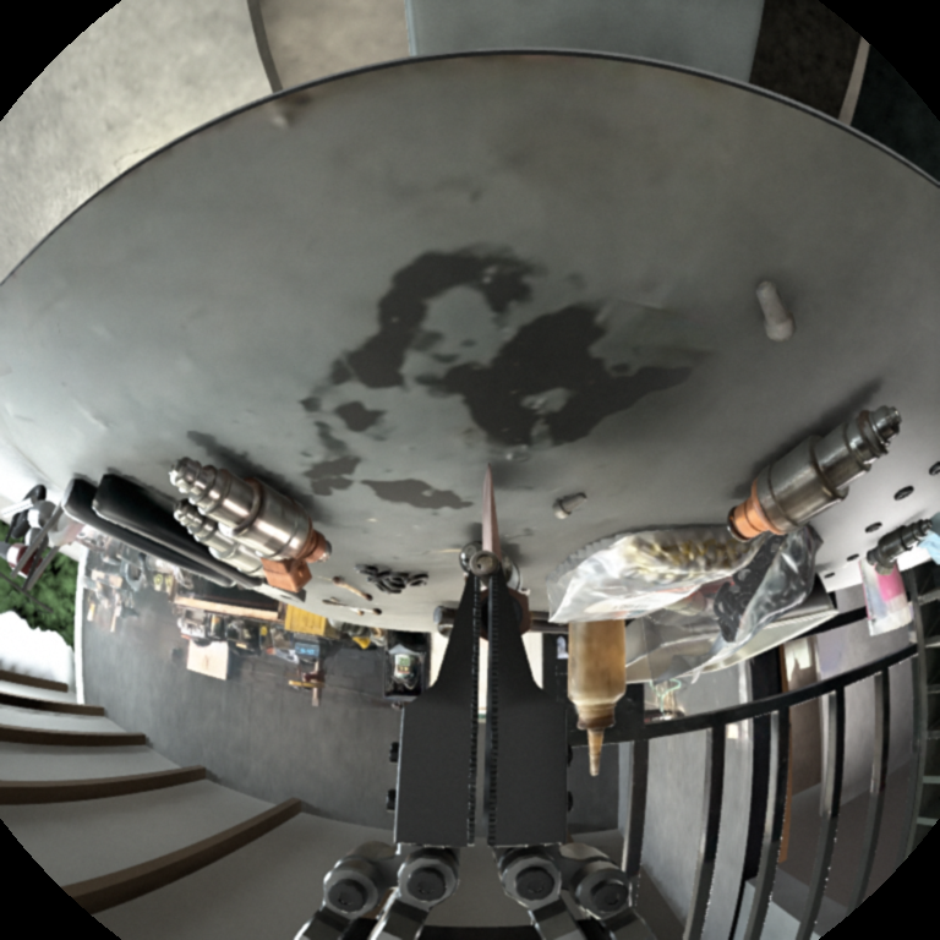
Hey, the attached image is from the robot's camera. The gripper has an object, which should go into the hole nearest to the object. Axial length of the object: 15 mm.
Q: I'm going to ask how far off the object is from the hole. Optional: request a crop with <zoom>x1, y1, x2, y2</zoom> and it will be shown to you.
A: <zoom>410, 490, 580, 660</zoom>
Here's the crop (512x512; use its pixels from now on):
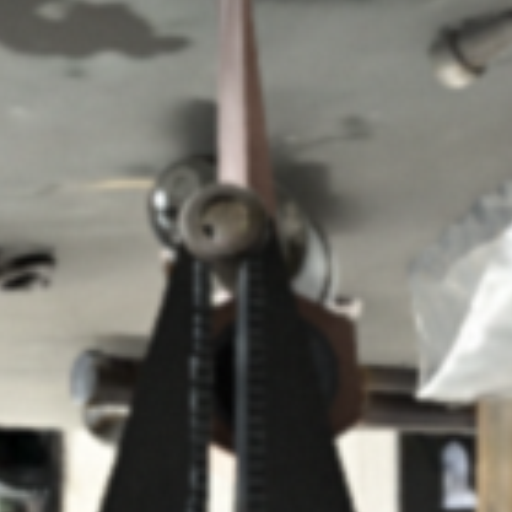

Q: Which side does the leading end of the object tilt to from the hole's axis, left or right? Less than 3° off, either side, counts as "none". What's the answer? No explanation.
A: right

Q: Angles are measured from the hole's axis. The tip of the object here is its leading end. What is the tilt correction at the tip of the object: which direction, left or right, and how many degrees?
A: Left, 11.8°

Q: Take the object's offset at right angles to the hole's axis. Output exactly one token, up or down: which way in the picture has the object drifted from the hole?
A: up

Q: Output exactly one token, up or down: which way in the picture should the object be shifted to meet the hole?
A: down

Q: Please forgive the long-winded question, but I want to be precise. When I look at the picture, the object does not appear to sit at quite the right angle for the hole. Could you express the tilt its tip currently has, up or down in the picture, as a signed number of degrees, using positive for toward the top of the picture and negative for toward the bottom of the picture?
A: -3.9°

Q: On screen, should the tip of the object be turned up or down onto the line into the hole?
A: up
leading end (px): [239, 278]

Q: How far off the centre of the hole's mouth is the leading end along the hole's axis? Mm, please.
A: Can't tell exactly from nearly end-on: probably 0 to 3 mm. A look from the side would help.
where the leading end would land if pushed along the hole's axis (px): [237, 281]
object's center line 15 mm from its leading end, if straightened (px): [268, 232]
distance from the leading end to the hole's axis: 8 mm
